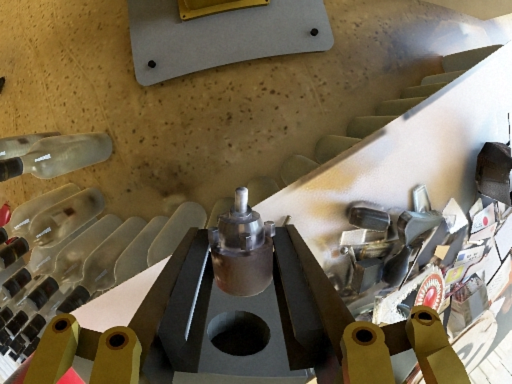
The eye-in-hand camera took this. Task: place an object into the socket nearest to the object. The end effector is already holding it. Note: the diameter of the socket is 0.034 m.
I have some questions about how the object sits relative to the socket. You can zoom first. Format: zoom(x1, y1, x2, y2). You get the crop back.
zoom(110, 144, 350, 384)
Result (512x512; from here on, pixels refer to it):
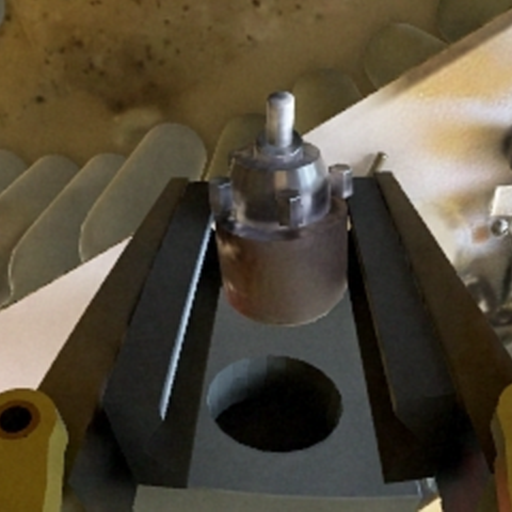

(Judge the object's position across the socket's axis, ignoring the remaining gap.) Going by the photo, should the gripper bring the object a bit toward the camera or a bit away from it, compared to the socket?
A bit toward the camera, 9.5 mm.

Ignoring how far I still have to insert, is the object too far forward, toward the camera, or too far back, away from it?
It's too far back.

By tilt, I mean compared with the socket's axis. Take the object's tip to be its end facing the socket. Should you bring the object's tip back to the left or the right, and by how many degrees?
The left, 8°

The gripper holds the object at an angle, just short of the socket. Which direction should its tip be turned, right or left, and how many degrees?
Left, 8 degrees
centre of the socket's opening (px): [275, 399]
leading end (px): [285, 291]
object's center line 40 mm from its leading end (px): [276, 132]
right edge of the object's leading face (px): [344, 290]
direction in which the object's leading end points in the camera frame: [0.03, 0.96, 0.28]

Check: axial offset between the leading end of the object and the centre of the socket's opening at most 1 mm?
no
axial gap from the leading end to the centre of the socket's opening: 29.1 mm
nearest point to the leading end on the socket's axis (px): [285, 316]
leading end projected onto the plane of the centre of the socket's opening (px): [276, 374]
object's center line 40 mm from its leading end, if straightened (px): [303, 132]
